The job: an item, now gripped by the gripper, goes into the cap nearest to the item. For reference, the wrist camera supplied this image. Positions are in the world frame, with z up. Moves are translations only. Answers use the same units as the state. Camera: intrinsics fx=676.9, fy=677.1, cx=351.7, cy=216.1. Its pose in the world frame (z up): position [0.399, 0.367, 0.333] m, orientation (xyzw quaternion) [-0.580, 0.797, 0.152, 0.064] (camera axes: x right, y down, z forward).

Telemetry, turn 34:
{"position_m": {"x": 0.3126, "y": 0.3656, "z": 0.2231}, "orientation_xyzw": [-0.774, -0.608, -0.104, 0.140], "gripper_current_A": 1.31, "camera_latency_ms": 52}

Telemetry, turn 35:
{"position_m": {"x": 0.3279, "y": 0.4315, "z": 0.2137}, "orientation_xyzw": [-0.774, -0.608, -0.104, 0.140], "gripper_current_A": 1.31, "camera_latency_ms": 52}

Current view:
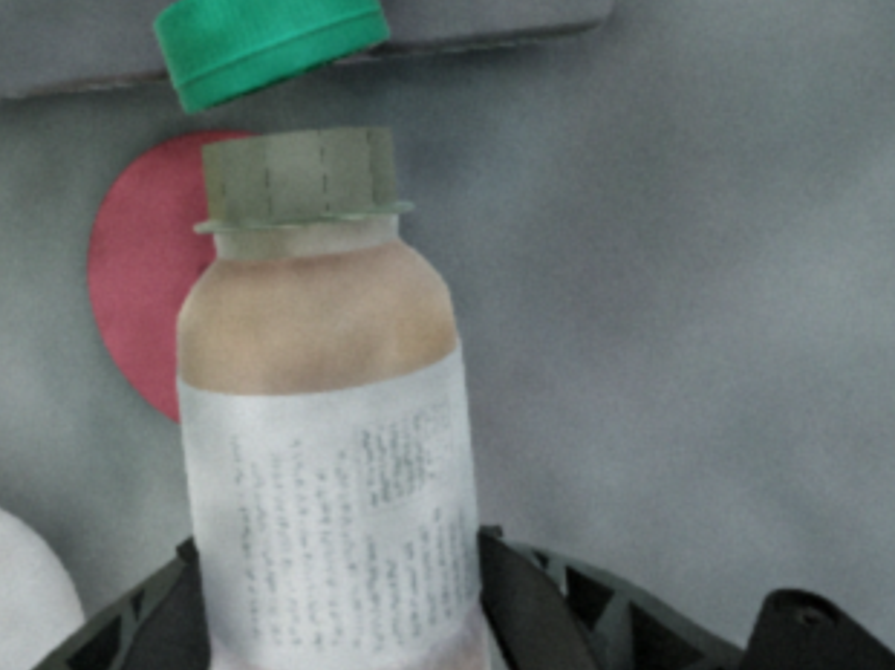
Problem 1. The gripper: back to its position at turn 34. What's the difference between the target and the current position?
{"x": -0.0153, "y": -0.0659, "z": 0.0094}
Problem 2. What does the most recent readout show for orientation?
[-0.774, -0.608, -0.104, 0.140]
